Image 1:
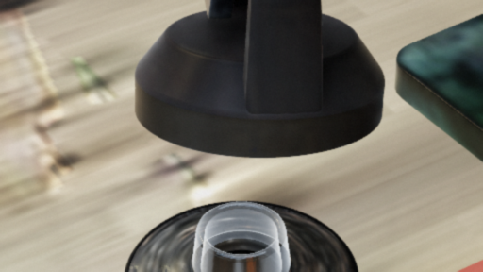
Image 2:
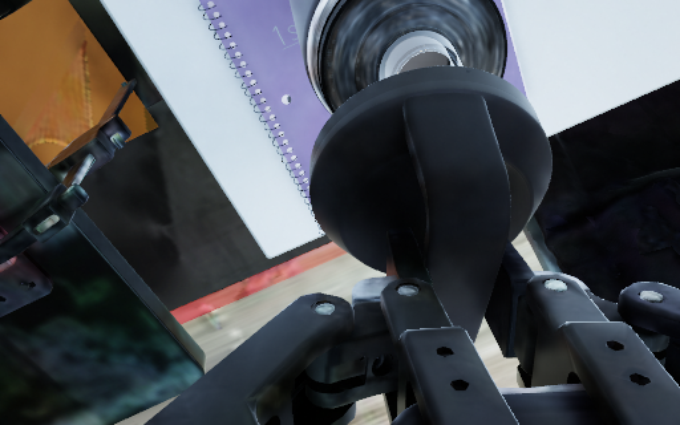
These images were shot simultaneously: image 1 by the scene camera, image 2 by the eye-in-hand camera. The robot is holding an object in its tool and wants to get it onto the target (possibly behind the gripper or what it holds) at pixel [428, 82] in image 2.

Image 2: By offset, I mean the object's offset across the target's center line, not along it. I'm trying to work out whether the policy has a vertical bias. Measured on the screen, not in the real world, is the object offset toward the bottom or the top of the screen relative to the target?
Bottom
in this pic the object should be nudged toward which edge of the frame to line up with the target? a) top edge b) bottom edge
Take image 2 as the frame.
a
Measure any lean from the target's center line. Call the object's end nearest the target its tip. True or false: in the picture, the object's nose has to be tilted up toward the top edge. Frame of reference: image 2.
False
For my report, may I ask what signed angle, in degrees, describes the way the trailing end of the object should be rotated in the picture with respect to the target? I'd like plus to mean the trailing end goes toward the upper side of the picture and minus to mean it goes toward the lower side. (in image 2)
+14°
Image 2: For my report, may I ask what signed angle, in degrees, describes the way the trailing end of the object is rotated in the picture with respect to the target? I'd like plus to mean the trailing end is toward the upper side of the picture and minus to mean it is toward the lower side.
-14°
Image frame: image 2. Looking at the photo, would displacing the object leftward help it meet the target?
No
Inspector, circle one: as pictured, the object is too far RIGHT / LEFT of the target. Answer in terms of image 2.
Left
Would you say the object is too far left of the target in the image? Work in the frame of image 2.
Yes
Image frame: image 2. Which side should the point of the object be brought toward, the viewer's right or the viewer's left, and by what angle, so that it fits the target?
The viewer's left, 4°
